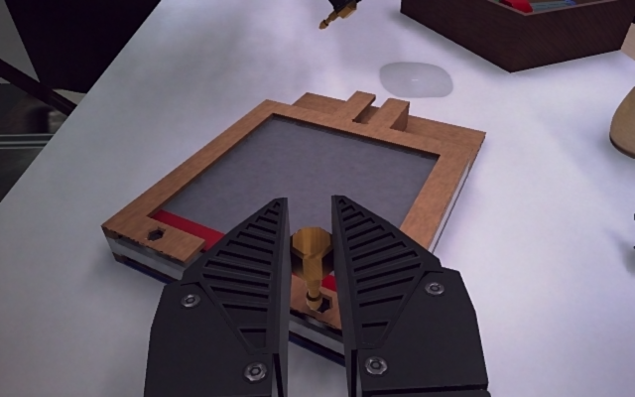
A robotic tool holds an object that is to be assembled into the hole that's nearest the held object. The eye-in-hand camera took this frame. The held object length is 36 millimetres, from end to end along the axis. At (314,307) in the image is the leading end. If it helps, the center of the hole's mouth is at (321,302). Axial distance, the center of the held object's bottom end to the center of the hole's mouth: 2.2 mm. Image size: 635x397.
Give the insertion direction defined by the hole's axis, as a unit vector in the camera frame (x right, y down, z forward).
[0.02, 0.78, 0.63]

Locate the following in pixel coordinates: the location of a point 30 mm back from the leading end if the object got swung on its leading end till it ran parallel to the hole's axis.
(312,253)

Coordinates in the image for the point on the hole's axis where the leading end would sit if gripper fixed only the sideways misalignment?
(321,299)

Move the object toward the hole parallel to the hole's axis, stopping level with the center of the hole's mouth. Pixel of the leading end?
(314,311)

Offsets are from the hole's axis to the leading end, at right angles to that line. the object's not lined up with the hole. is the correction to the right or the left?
to the right

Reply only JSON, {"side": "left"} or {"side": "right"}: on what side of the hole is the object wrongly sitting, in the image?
{"side": "left"}

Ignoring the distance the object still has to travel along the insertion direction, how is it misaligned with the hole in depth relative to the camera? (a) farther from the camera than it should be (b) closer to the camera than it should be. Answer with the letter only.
b

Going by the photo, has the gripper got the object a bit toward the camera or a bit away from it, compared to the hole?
A bit toward the camera, 4 mm.
